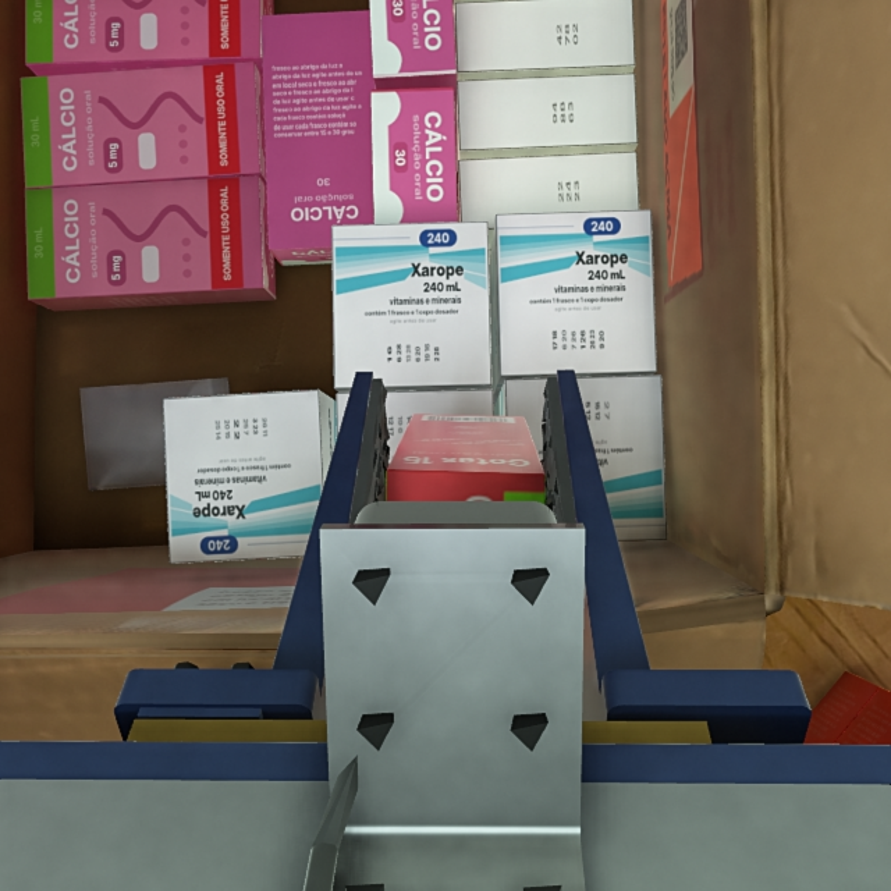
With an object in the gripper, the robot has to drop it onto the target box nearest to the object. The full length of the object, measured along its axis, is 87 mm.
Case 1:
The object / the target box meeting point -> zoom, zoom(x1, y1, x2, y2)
zoom(210, 230, 670, 690)
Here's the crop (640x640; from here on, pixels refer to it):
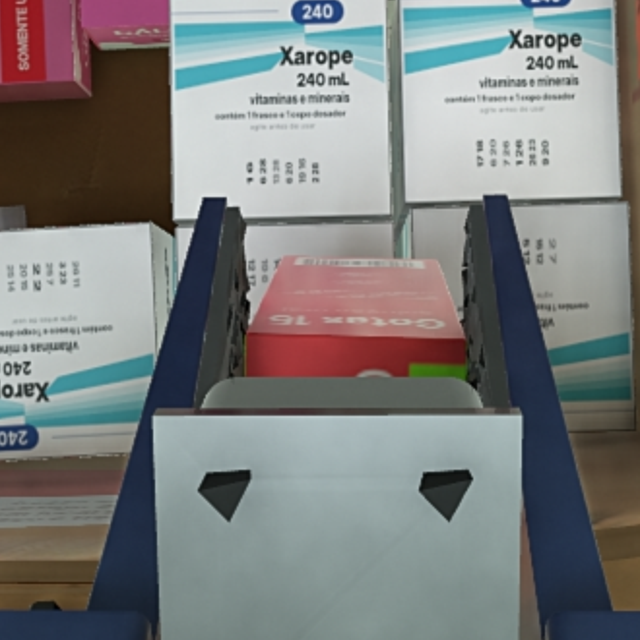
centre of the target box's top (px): x=287, y=338
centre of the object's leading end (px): x=357, y=348
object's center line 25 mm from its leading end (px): x=356, y=373
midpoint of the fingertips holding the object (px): x=355, y=271
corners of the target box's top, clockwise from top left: x=174, y=225, x=395, y=220, x=401, y=453, x=178, y=457
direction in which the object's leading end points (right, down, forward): [0.03, -0.17, 0.99]
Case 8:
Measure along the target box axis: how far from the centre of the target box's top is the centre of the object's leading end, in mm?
Hard to tell from nearly end-on: probably 61 to 100 mm. A look from the side would settle it.
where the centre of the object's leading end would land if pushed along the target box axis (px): x=356, y=350
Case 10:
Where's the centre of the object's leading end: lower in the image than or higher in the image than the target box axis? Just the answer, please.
lower
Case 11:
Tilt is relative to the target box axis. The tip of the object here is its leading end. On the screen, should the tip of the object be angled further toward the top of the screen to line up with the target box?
No
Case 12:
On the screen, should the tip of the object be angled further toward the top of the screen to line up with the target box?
No
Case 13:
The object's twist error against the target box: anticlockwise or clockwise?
The twist error is clockwise.
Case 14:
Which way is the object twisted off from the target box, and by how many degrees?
Clockwise, 2.7°
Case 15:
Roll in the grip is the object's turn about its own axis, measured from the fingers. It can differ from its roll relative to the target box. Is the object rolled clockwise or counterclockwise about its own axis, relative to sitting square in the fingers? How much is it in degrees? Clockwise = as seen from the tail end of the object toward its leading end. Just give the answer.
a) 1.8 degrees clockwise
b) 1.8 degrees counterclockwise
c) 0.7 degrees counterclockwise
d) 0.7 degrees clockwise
a
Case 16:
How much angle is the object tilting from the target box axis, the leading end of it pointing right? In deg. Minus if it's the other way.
0.7
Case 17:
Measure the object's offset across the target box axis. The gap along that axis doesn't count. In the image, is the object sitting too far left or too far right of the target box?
Right
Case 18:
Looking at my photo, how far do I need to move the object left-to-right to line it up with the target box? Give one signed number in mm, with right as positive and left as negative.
-19.3 mm
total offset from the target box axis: 19.6 mm
